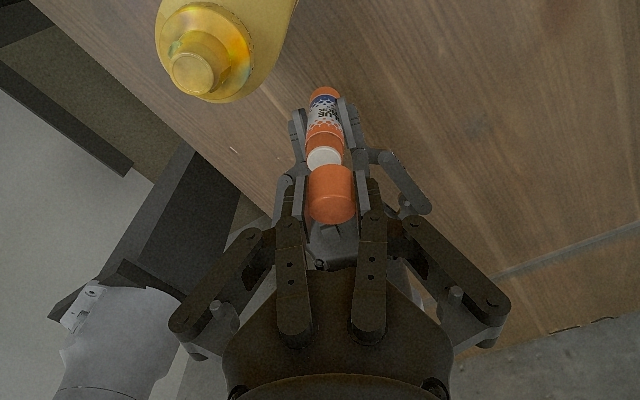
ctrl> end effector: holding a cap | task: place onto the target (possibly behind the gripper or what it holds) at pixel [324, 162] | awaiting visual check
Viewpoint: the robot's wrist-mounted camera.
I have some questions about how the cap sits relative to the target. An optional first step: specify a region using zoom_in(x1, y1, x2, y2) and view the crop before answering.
zoom_in(280, 110, 410, 240)
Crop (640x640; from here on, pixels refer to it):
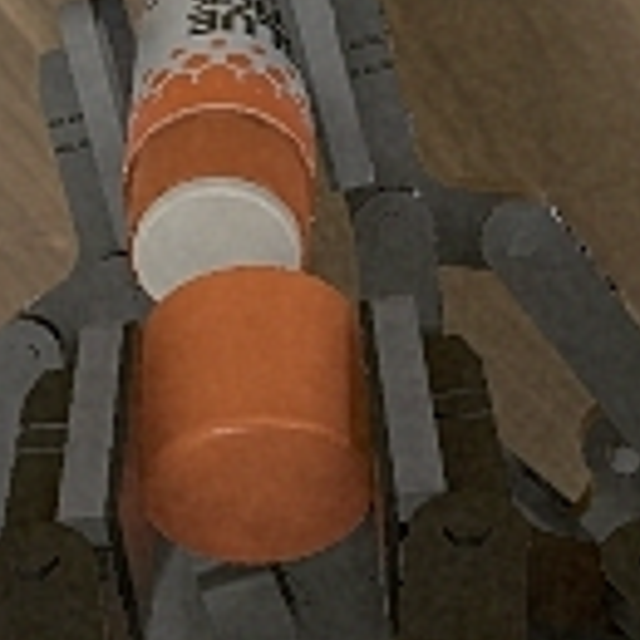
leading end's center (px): [252, 342]
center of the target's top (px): [219, 260]
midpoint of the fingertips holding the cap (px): [254, 402]
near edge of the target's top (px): [217, 187]
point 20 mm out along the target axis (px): [218, 350]
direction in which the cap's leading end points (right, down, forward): [0.00, -0.78, 0.63]
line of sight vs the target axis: 34 deg
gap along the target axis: 21 mm
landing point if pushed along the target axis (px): [250, 246]

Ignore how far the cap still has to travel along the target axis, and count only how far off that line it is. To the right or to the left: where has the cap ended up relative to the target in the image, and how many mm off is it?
To the right, 4 mm

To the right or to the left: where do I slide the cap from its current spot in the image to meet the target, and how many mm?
To the left, 4 mm

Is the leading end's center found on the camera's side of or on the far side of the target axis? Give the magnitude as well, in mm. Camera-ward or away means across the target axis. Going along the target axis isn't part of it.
camera's side, 2 mm

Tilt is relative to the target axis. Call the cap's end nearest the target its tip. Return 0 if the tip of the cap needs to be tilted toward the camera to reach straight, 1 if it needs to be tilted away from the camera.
1

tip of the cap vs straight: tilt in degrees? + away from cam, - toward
-11°
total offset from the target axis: 5 mm
